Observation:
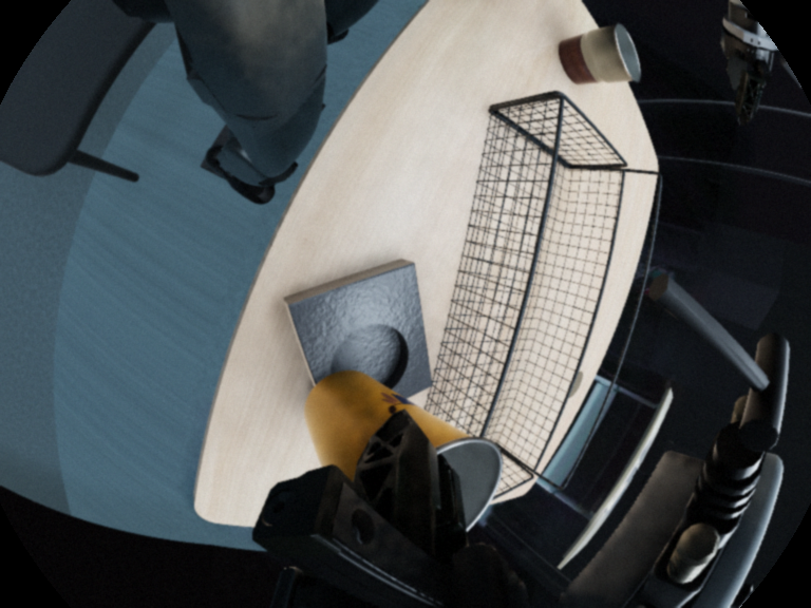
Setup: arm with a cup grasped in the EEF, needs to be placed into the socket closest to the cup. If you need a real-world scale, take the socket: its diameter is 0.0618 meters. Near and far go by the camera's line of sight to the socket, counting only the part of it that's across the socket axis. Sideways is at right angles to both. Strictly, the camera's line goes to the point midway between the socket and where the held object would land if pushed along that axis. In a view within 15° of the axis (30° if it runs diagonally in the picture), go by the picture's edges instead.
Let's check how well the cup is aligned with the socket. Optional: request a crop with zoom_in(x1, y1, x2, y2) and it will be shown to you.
zoom_in(250, 300, 500, 550)
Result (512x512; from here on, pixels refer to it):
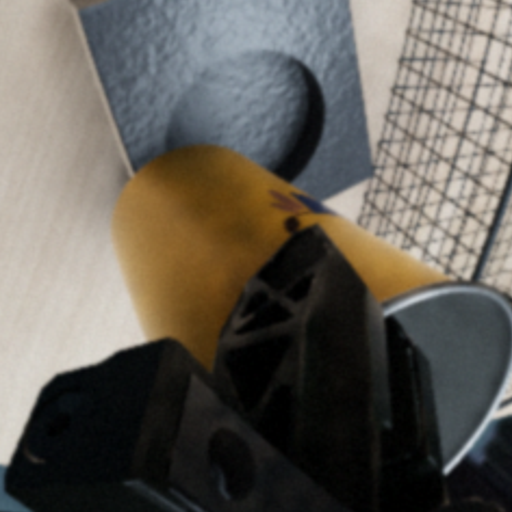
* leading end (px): x=189, y=218
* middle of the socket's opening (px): x=249, y=132
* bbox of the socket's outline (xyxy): [165, 50, 324, 207]
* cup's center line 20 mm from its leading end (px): x=212, y=246
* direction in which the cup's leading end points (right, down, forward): [-0.53, -0.20, 0.82]
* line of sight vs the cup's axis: 36°
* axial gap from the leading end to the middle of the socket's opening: 0.0038 m
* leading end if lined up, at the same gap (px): x=253, y=137
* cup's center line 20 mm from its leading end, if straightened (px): x=211, y=250
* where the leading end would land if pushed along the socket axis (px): x=186, y=212
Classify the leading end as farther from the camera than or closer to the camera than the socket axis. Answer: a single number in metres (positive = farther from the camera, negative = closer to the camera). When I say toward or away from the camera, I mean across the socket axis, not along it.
0.0106
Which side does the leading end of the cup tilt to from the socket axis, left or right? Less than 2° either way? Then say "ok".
left
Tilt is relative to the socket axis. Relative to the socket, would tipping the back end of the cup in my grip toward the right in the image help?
No
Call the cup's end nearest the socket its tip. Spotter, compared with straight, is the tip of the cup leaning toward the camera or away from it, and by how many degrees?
Away from the camera, 3°
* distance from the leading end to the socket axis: 0.0370 m
